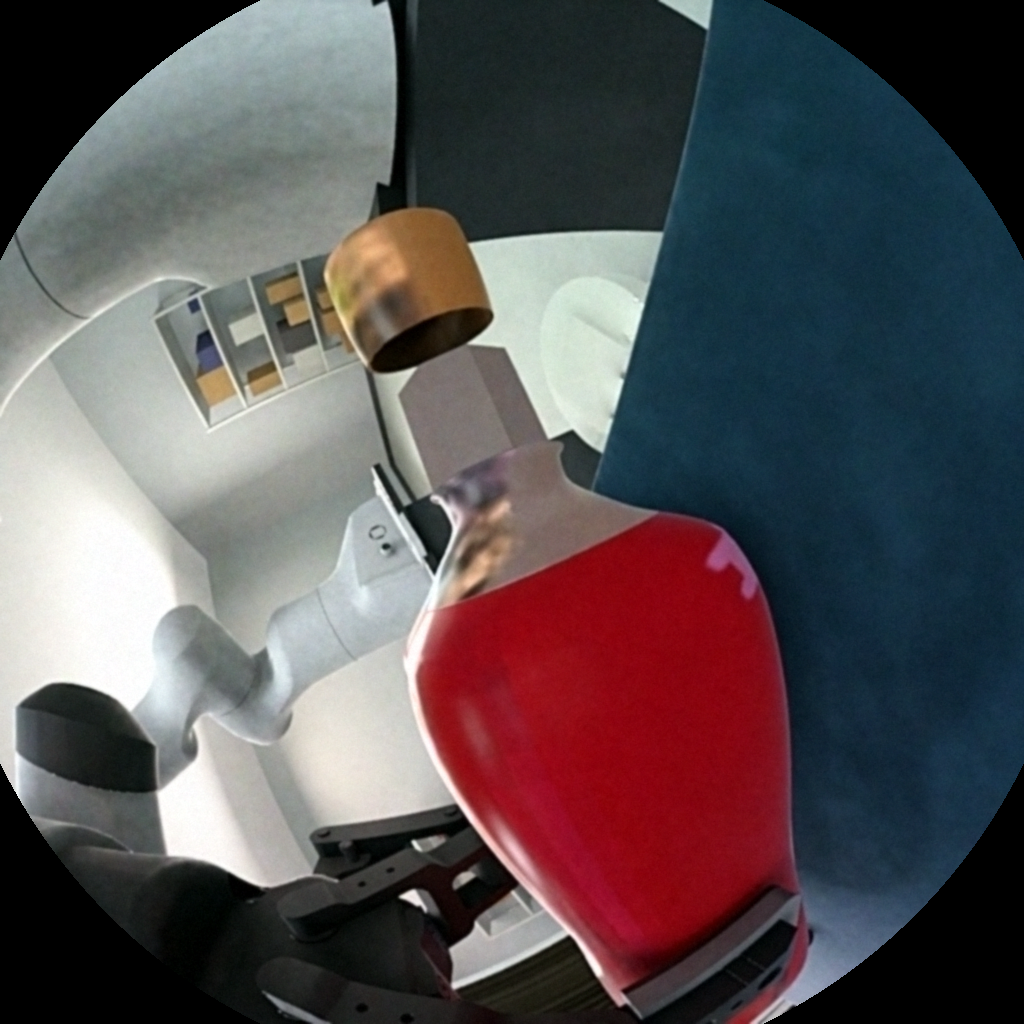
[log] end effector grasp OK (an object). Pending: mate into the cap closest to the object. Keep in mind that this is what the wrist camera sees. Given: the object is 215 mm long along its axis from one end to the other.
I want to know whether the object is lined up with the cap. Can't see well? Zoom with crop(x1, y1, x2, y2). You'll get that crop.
crop(80, 200, 710, 830)
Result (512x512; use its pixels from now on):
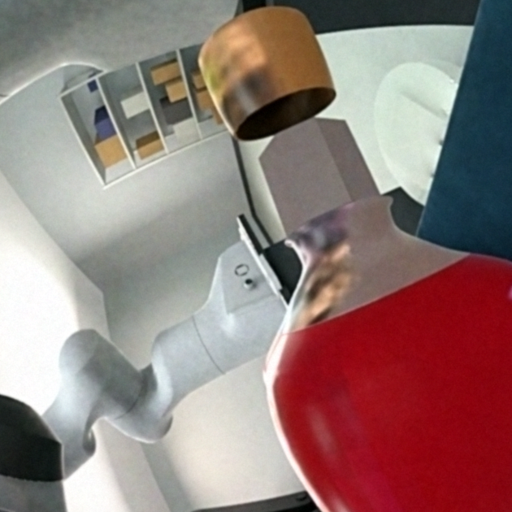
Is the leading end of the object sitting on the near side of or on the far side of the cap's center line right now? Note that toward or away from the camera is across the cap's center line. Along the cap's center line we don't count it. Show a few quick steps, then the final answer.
Leading end at [305, 145], cap at [285, 115]
Gap along the axis ≈ 8.6 mm
Pushed straight in, it lands at [292, 117]
Its miss has a component of 4.0 px to the far side
Scale that way ≈ 1.15 px/mm
Offset = 4.0 / 1.15 = 3.5 mm
=> far side
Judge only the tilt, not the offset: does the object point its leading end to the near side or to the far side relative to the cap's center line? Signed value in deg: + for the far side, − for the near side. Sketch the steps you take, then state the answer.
If it were straight, the object would be seen about 78° from end-on
It's seen about 63° from end-on
Its rear end leans 78 - 63 = 15° to the near side, so its leading end points to the far side
=> 15
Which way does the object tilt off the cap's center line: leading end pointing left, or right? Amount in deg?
right, 1 deg
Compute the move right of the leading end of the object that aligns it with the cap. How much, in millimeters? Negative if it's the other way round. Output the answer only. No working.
-1.5
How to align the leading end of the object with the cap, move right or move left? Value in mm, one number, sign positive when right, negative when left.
-1.5
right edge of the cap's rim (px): [333, 95]
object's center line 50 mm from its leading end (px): [384, 333]
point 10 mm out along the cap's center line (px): [300, 150]
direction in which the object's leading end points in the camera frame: [-0.39, -0.92, 0.11]
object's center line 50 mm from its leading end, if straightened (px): [381, 318]
